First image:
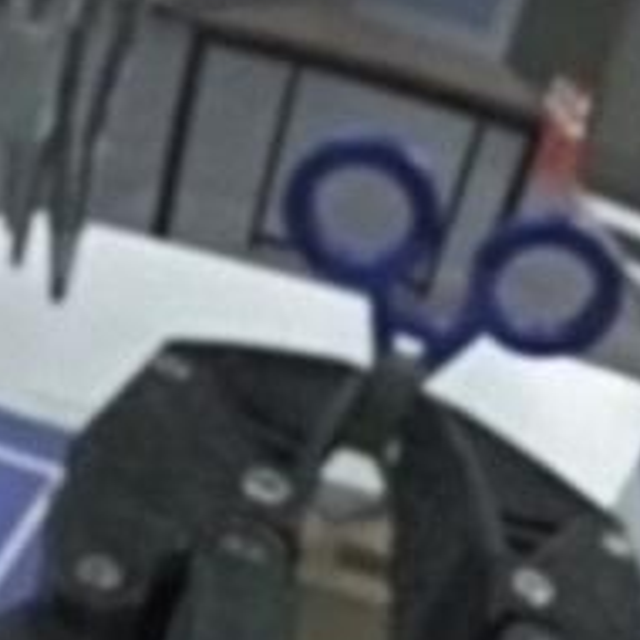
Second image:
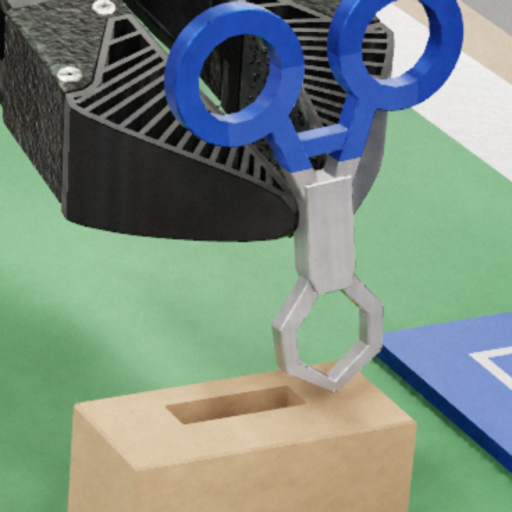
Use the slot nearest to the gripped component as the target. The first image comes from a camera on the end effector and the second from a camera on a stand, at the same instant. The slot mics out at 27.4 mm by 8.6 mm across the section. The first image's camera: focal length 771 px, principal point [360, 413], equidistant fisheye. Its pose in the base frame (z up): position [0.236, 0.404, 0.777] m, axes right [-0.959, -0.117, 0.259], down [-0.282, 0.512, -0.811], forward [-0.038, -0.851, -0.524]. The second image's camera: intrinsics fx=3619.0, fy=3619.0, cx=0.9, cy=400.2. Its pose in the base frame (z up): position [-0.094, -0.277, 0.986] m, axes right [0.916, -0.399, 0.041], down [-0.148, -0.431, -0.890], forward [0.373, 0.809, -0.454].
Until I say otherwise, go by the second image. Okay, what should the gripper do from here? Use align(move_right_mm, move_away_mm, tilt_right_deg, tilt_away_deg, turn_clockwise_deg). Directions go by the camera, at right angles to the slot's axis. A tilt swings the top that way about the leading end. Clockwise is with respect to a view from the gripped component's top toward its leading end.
align(-18.3, -3.0, 7, -2, -1)
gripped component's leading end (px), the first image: [328, 517]
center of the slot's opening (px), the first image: [396, 570]
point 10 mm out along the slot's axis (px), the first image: [410, 537]
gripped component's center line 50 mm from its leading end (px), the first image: [414, 336]
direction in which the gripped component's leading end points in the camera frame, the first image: [-0.34, 0.73, 0.59]
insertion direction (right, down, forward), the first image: [-0.26, 0.81, 0.52]
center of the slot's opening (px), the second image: [235, 404]
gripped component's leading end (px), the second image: [331, 388]
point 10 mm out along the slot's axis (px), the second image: [239, 359]
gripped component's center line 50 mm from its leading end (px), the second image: [320, 150]
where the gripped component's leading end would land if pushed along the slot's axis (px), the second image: [329, 405]
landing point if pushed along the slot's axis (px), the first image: [324, 529]
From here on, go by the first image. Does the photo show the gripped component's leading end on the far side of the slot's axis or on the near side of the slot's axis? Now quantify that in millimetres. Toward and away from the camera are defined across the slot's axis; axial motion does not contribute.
far side, 4 mm
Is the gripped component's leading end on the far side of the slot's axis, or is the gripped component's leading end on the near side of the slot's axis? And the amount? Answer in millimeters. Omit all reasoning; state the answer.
far side, 4 mm
